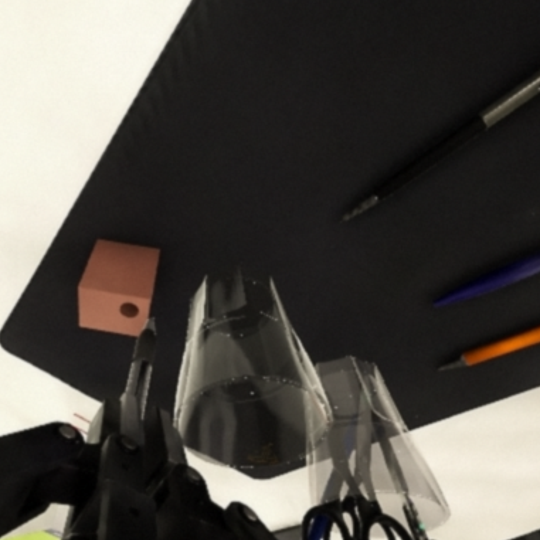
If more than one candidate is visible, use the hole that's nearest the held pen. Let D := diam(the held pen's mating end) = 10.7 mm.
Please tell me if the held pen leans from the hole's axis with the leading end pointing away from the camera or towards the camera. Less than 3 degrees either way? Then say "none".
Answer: away

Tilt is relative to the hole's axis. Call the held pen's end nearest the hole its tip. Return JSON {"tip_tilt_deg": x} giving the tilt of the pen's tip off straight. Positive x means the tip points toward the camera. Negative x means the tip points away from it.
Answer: {"tip_tilt_deg": -5}

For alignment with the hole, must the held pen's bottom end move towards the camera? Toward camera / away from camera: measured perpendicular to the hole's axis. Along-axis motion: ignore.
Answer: no

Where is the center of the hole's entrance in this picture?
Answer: (129, 310)

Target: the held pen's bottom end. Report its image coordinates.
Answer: (151, 319)

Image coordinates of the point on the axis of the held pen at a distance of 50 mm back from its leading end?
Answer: (138, 381)

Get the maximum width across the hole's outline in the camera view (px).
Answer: 19 px

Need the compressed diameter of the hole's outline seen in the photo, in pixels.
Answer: 15 px

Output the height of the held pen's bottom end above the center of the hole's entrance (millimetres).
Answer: 15.9 mm

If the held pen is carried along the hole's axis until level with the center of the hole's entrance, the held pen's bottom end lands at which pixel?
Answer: (154, 302)
